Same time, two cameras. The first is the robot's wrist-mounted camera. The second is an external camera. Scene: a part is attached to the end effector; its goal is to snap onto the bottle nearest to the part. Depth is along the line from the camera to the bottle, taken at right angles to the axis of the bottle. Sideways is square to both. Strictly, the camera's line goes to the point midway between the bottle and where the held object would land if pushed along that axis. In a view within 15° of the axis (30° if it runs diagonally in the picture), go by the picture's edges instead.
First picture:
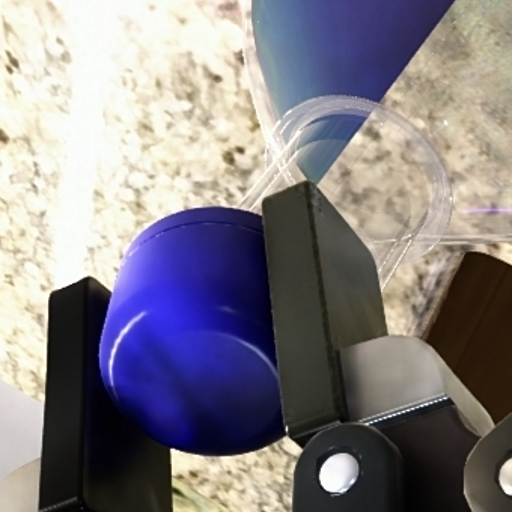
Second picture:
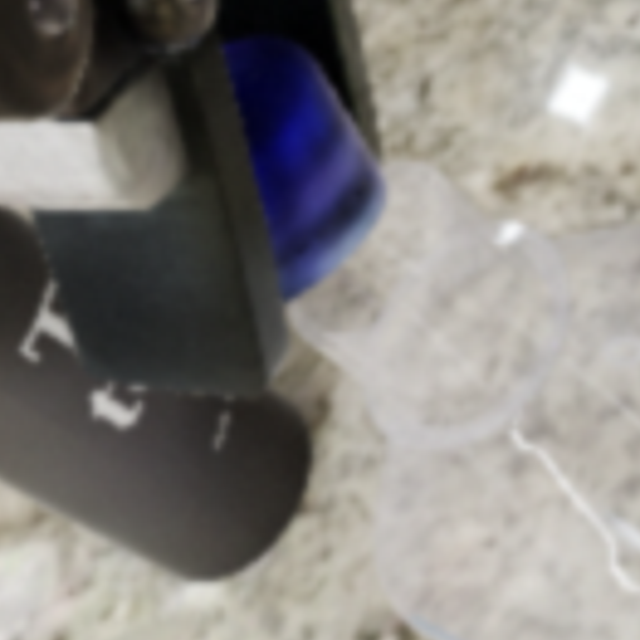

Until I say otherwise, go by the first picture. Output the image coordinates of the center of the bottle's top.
[302, 259]
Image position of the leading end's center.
[221, 294]
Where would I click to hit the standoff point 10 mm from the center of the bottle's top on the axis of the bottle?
[273, 299]
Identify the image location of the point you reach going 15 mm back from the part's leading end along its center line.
[209, 361]
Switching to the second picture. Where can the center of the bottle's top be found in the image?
[367, 251]
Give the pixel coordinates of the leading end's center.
[266, 248]
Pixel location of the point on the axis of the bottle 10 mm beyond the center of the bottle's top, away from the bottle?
[314, 208]
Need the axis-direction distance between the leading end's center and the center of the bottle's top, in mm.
13
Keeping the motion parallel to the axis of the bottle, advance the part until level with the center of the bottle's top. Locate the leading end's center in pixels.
[336, 302]
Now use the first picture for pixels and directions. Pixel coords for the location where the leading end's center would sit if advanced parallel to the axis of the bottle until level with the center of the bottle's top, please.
[260, 244]
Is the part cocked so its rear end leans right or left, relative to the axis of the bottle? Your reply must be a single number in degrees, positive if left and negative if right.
-17
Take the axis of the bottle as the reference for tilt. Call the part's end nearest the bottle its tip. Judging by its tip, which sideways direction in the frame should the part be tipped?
Right
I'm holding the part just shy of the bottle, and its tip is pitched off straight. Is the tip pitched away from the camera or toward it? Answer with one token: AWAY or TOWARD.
AWAY
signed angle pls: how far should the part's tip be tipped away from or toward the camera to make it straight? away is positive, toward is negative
-15°
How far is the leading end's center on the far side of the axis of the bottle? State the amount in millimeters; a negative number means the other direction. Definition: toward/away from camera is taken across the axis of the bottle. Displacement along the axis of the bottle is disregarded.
3
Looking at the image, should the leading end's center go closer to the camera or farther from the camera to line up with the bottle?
Closer
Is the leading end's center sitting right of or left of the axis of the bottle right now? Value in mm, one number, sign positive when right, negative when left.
-6
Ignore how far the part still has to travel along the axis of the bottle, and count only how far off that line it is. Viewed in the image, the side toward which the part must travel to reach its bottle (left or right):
Right
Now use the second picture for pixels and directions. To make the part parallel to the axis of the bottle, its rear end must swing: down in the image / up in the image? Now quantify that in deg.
19° down
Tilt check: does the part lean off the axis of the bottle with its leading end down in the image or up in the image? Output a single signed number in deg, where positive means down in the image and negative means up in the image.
19
